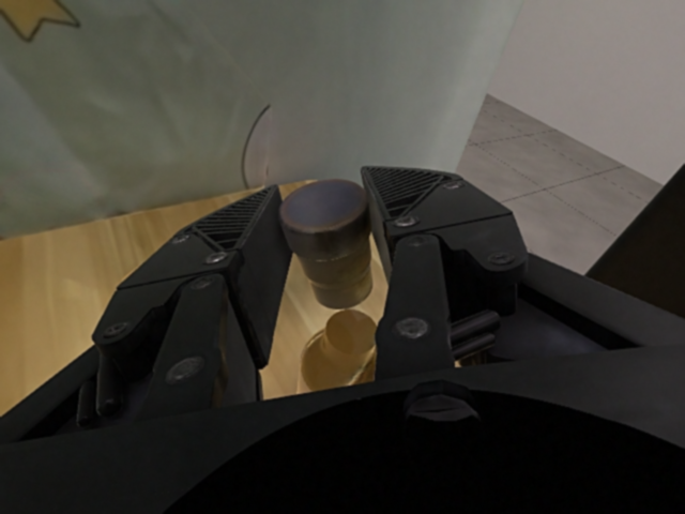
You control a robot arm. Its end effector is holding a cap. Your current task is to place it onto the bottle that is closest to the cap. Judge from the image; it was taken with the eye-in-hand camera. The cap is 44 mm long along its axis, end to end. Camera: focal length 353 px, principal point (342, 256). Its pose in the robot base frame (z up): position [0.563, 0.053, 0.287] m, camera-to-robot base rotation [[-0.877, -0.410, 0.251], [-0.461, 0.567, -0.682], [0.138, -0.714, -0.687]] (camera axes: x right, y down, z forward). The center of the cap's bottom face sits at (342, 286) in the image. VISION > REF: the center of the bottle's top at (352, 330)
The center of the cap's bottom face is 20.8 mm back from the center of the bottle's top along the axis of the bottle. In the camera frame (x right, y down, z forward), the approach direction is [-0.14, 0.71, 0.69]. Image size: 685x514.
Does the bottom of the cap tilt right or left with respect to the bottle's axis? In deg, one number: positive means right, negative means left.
18
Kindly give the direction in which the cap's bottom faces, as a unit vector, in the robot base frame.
[-0.28, -0.13, -0.95]
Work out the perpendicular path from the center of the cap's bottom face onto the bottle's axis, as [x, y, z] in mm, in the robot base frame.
[-10.3, 4.2, 0.0]
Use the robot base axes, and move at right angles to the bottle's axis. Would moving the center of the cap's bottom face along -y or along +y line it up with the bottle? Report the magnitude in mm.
4.2 mm +y
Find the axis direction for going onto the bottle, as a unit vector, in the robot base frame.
[0.00, 0.00, -1.00]
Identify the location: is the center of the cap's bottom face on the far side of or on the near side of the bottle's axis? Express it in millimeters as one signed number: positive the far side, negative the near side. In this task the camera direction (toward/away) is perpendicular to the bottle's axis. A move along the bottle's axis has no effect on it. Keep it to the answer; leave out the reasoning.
6.9
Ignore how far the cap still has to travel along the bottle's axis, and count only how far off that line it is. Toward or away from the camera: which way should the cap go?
Toward the camera
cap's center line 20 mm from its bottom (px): (334, 253)
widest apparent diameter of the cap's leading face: 61 px
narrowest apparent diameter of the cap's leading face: 44 px
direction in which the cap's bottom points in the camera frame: [0.18, 0.72, 0.67]
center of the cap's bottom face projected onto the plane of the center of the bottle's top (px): (336, 314)
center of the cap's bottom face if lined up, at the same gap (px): (359, 302)
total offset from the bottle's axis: 11.2 mm
